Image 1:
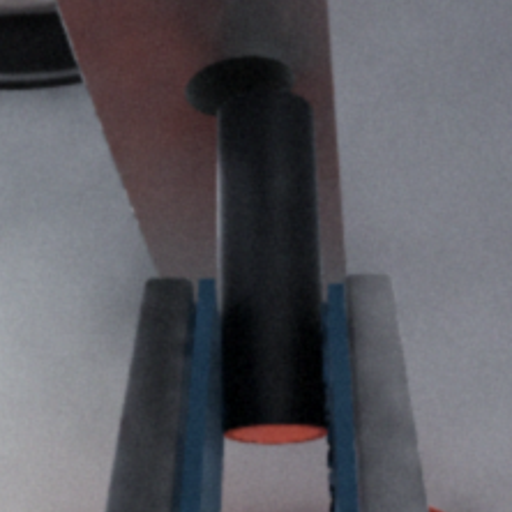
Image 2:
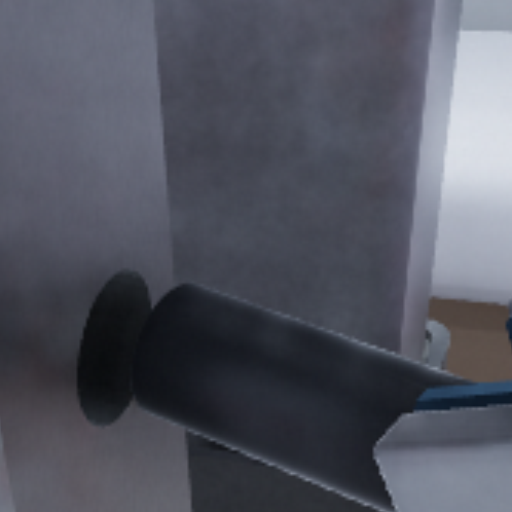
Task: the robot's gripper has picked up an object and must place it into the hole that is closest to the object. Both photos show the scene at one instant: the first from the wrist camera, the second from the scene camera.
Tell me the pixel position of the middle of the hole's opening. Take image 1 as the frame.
[239, 87]
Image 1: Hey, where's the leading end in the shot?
[265, 102]
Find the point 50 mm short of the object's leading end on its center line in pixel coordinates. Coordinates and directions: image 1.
[276, 431]
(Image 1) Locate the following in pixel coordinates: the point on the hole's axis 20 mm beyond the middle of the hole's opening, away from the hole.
[261, 203]
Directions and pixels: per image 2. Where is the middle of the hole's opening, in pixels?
[116, 348]
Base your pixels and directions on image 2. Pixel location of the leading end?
[155, 342]
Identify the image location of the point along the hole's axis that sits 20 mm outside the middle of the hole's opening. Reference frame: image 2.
[301, 388]
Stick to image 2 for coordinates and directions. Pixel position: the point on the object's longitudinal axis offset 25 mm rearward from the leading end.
[376, 427]
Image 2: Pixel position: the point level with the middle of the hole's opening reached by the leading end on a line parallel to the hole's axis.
[131, 337]
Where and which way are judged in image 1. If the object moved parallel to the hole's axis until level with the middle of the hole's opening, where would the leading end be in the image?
[262, 86]
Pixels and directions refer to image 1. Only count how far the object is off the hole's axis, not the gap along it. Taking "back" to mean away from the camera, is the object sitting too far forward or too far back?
too far back
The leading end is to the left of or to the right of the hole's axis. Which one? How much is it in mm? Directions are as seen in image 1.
right, 3.3 mm
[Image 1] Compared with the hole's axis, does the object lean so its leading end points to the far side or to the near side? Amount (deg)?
near side, 4.2°
